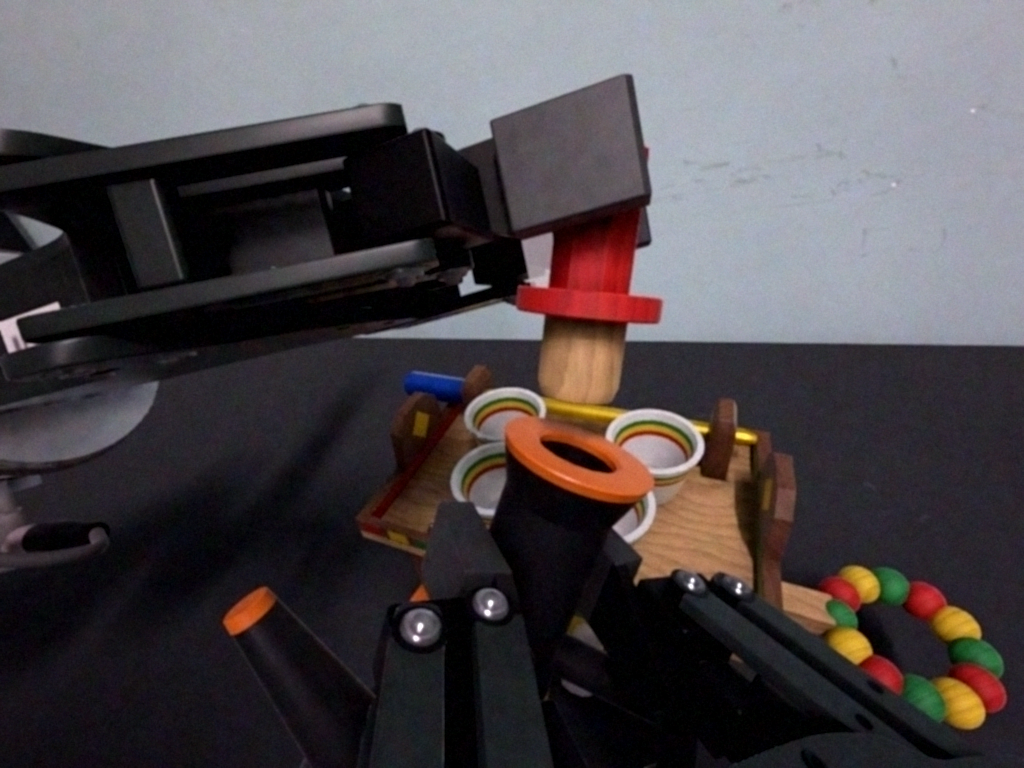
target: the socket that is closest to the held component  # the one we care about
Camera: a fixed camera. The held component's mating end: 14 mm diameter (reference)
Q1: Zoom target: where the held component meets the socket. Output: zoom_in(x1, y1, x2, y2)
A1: zoom_in(370, 190, 780, 600)
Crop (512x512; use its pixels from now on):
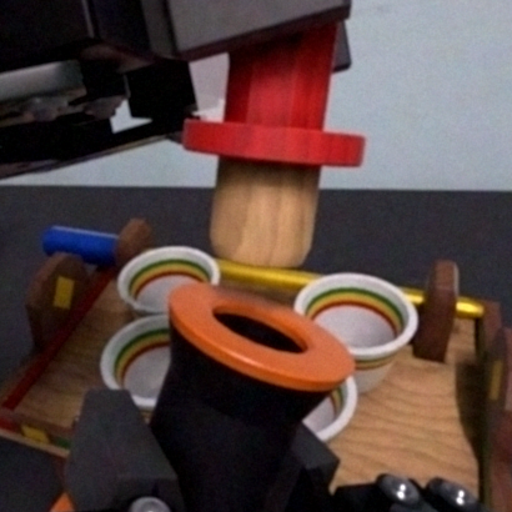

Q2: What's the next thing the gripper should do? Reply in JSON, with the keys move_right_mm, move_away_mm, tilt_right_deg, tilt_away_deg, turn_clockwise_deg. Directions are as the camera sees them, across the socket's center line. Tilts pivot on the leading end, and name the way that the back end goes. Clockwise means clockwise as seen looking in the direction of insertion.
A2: {"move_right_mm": 3.8, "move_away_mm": -0.3, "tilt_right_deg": 13, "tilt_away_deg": 1, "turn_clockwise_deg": 0}

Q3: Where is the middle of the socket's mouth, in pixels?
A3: x=260, y=324

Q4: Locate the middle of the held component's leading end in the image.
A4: x=257, y=257

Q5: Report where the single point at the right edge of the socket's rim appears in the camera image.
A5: x=311, y=344

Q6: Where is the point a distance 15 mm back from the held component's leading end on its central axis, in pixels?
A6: x=270, y=149

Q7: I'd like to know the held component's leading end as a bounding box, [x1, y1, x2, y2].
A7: [210, 246, 305, 270]

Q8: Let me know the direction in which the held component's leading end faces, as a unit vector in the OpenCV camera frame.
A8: [-0.09, 0.97, 0.21]

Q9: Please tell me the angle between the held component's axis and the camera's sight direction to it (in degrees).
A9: 77°

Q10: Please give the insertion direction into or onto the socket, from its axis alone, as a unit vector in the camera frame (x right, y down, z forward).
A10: [-0.31, 0.92, 0.24]

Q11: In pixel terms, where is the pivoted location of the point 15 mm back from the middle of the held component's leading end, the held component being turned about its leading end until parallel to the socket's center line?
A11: x=296, y=155

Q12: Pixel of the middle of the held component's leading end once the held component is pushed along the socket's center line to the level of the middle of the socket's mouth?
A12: x=236, y=313
